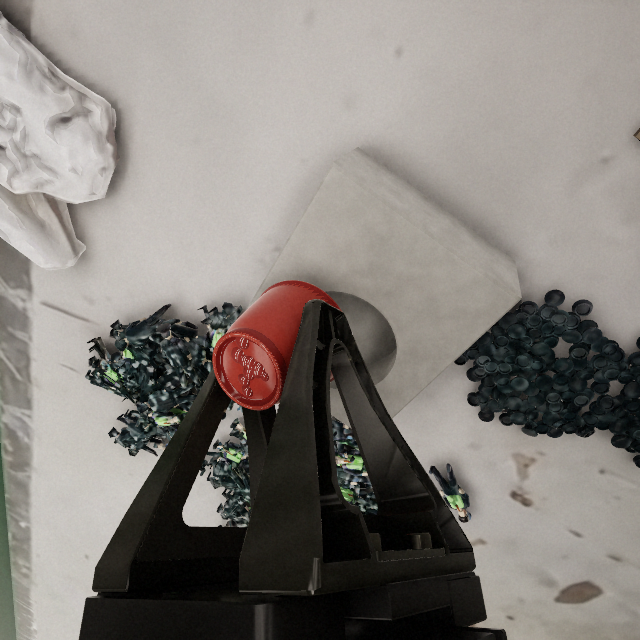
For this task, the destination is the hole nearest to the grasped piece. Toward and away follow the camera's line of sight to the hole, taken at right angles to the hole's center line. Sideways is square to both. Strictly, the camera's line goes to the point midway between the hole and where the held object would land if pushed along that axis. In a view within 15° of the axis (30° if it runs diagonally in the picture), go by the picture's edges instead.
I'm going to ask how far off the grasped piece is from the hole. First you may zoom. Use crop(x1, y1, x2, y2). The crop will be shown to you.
crop(190, 170, 450, 430)
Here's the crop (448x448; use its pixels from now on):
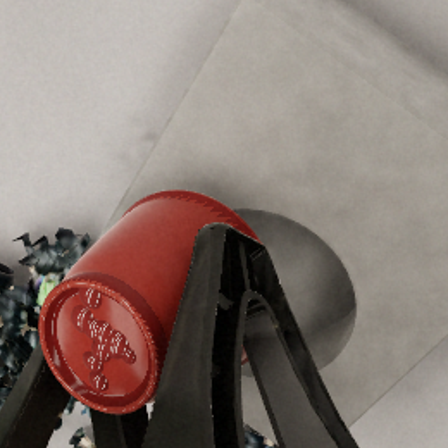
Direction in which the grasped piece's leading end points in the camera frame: [0.47, -0.32, 0.82]
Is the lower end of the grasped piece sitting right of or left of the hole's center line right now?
Left
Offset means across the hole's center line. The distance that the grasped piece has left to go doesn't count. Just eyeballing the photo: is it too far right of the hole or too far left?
It's too far left.
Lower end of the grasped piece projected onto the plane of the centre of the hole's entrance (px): x=208, y=257
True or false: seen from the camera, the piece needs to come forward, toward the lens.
False
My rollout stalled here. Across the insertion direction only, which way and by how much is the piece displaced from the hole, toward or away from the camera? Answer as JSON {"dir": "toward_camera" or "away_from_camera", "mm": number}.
{"dir": "toward_camera", "mm": 2.9}
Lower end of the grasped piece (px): x=190, y=282
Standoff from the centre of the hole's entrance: 11.0 mm
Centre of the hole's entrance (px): x=256, y=299
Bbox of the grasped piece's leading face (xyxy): [111, 189, 279, 370]
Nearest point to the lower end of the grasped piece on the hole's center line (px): x=242, y=327
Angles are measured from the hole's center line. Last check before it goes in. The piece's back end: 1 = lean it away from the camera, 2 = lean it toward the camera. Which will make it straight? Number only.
1
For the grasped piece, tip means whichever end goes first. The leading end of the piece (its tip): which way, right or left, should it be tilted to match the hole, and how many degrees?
Left, 12.2°
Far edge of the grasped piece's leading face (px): x=153, y=346
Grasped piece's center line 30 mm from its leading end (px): x=101, y=344
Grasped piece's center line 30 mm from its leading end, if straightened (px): x=129, y=370
